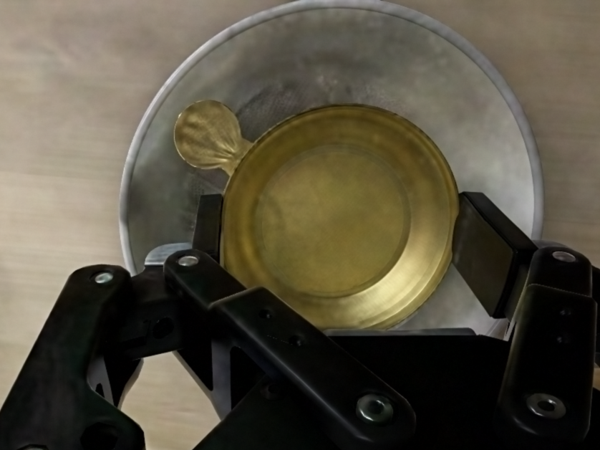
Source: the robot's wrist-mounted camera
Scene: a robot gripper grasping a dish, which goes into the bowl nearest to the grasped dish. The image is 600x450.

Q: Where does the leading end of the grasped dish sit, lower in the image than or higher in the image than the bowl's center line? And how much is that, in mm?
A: Higher, 1.6 mm
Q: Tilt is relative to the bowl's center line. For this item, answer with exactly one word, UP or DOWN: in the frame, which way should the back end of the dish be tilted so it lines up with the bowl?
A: UP
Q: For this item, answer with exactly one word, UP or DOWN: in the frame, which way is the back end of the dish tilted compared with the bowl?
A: DOWN
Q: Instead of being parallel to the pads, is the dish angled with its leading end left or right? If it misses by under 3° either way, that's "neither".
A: neither
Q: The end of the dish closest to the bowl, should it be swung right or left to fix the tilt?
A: It should be swung right.
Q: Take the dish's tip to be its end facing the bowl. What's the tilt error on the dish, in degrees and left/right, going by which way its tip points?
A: 4° left
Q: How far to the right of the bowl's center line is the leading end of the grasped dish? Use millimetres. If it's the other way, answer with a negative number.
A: +1.2
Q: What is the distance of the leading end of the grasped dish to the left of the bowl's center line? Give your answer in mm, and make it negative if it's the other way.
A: -1.2
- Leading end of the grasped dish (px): (332,224)
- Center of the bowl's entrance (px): (326,226)
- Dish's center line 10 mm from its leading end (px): (338,230)
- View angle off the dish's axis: 16°
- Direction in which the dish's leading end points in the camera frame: [0.00, -0.29, 0.96]
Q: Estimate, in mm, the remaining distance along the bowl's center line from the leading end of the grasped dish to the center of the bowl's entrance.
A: Can't tell exactly from nearly end-on: about 0 to 18 mm. A side view would help.
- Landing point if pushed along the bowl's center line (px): (330,222)
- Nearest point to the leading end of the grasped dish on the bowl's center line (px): (328,229)
